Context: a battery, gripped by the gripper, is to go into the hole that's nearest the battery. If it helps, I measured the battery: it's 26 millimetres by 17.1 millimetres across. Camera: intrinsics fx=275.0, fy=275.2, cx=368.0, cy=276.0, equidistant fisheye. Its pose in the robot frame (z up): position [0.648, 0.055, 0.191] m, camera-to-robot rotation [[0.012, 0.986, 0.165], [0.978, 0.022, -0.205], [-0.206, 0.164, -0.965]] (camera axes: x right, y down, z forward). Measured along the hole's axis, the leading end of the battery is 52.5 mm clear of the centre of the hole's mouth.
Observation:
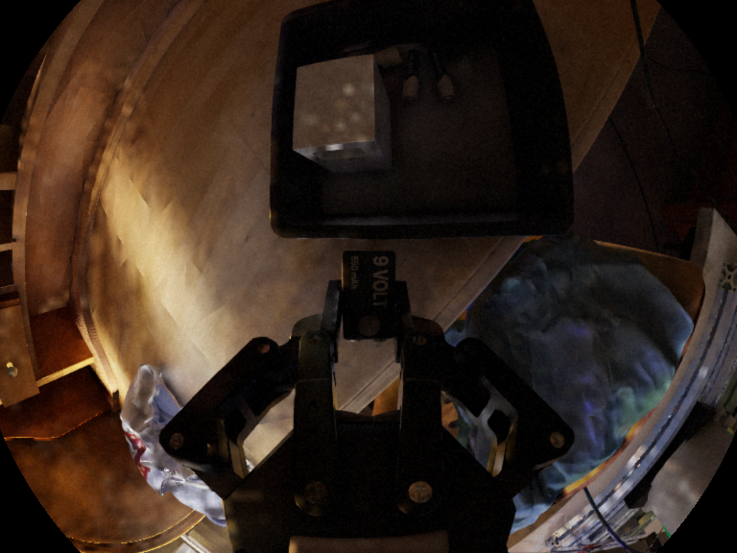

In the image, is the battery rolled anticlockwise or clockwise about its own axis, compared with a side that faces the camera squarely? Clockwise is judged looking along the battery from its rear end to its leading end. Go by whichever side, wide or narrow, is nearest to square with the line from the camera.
clockwise
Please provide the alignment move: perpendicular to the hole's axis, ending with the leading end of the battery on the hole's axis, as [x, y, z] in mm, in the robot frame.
[0.0, -16.4, -7.2]
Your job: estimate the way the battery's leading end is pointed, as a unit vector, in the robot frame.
[-1.00, 0.02, -0.02]
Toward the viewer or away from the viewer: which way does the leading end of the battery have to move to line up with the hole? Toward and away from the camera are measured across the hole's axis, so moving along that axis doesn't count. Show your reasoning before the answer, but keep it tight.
Leading end at [368, 249], hole at [340, 154]
Gap along the axis ≈ 52.5 mm
Pushed straight in, it lands at [366, 148]
Its miss has a component of 5.8 px toward the viewer
Scale that way ≈ 0.52 px/mm
Offset = 5.8 / 0.52 = 11.2 mm
So: away
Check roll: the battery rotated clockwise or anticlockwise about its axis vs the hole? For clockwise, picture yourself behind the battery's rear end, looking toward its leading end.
clockwise
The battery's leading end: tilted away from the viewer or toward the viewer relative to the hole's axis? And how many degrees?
away, 1°
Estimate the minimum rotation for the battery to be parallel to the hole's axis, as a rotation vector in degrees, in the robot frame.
[0, 1, 1]
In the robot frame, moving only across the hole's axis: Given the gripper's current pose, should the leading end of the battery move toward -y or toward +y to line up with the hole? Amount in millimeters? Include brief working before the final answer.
Move to the right ≈ -14.0 mm, along [0.00, 0.97, -0.26]
Move away from the viewer ≈ 11.2 mm, along [0.00, -0.26, -0.97]
y: -14.0 × 0.97 + 11.2 × -0.26 = -16.5 mm
So: -y, 16.5 mm
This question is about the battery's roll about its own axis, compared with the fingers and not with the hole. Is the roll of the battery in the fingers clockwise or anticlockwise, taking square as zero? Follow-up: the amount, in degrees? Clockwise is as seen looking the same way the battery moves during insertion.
clockwise, 6°
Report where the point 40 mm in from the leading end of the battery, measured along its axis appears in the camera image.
[367, 326]
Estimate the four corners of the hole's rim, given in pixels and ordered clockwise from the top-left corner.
[311, 152], [360, 147], [367, 156], [323, 160]
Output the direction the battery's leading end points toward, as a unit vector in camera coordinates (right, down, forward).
[0.01, -0.99, -0.15]
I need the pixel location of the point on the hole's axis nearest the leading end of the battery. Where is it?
[341, 249]
